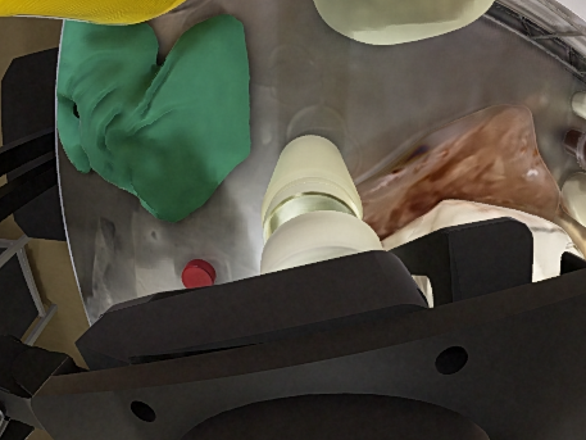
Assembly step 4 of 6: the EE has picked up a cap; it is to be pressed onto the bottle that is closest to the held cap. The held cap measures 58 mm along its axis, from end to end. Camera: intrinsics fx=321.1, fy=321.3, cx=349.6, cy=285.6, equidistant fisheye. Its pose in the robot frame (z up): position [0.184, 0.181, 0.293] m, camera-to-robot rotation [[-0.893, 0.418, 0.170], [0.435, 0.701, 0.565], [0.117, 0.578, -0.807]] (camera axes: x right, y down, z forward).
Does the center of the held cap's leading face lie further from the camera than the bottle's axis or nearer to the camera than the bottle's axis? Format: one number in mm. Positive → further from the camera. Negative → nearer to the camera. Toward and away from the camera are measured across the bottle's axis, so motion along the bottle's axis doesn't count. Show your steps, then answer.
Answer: Leading end at (322, 264), bottle at (312, 239)
Gap along the axis ≈ 20.9 mm
Pushed straight on, it lands at (320, 242)
Its miss has a component of 3.6 px further from the camera
Scale that way ≈ 1.8 px/mm
Offset = 3.6 / 1.8 = 2.0 mm
Final answer: 2.0
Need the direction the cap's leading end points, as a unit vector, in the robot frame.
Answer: [-0.03, -0.12, -0.99]
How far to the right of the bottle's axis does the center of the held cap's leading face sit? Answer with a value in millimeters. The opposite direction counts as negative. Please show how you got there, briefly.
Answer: Leading end at (322, 264), bottle at (312, 239)
Gap along the axis ≈ 20.9 mm
Pushed straight on, it lands at (320, 242)
Its miss has a component of 8.1 px to the right
Scale that way ≈ 2.02 px/mm
Offset = 8.1 / 2.02 = 4.0 mm
Final answer: 4.0
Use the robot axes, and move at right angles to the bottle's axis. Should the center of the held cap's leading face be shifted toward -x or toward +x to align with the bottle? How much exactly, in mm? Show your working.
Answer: Move to the right ≈ -4.0 mm, along [-0.90, 0.44, 0.00]
Move further from the camera ≈ -2.0 mm, along [0.44, 0.90, 0.00]
x: -4.0 × -0.9 + -2.0 × 0.44 = 2.7 mm
Final answer: 2.7 mm +x
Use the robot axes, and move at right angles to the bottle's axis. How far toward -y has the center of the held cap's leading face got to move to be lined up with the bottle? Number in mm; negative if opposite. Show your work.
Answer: Move to the right ≈ -4.0 mm, along [-0.90, 0.44, 0.00]
Move further from the camera ≈ -2.0 mm, along [0.44, 0.90, 0.00]
y: -4.0 × 0.44 + -2.0 × 0.9 = -3.6 mm
Final answer: 3.6
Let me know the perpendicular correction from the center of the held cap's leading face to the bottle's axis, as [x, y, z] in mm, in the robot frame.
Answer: [2.7, -3.5, 0.0]
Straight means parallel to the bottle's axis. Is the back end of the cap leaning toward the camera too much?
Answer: No
